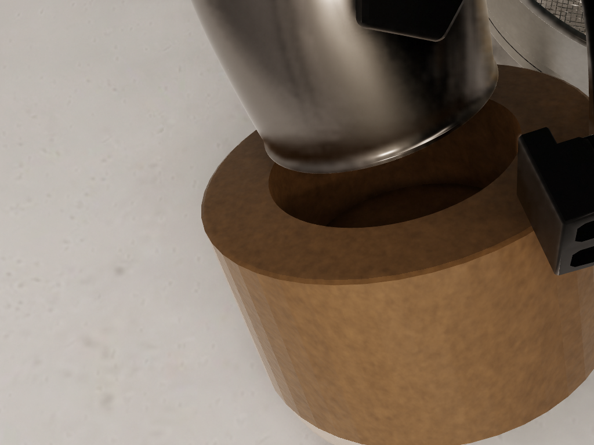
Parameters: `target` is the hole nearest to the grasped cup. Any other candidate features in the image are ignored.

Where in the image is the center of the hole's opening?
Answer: [389, 151]
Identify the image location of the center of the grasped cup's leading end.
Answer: [377, 105]
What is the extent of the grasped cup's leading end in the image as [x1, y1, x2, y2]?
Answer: [266, 46, 499, 175]
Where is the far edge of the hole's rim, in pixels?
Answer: [377, 99]
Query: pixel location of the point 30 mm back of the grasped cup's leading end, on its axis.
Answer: [344, 9]
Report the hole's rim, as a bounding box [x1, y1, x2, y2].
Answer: [269, 91, 520, 227]
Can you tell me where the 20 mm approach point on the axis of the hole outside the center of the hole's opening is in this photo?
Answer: [375, 91]
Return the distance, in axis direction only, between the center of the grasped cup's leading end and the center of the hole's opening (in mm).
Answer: 13.8 mm
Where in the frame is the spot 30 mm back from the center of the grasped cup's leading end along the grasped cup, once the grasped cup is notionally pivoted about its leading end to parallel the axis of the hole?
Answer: [353, 6]
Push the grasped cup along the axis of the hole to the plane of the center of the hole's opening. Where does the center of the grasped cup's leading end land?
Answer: [386, 145]
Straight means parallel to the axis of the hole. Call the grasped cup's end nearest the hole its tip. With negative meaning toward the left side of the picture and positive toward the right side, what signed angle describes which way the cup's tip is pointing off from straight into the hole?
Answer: +5°
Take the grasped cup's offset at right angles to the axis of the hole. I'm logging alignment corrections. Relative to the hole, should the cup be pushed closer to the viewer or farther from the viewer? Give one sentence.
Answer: It should be pushed closer to the viewer.
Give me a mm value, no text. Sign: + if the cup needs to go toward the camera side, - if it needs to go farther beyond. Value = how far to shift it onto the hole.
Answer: 3.8
